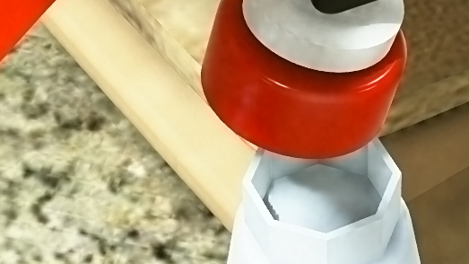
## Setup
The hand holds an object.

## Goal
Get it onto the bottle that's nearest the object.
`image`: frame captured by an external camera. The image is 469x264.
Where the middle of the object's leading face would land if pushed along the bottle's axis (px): (295, 138)
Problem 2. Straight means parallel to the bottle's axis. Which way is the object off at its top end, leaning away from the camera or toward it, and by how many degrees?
Away from the camera, 4.3°
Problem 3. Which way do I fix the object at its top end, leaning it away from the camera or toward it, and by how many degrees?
Toward the camera, 4.3°
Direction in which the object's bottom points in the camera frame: [-0.17, 0.66, 0.74]
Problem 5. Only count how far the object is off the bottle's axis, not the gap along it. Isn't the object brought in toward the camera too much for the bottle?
No
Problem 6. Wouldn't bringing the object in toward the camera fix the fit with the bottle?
Yes
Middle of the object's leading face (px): (294, 88)
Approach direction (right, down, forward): [0.09, 0.61, 0.79]
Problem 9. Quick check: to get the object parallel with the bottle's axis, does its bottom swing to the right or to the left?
Right
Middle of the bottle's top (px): (321, 177)
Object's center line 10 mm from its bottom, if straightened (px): (293, 49)
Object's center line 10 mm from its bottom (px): (307, 47)
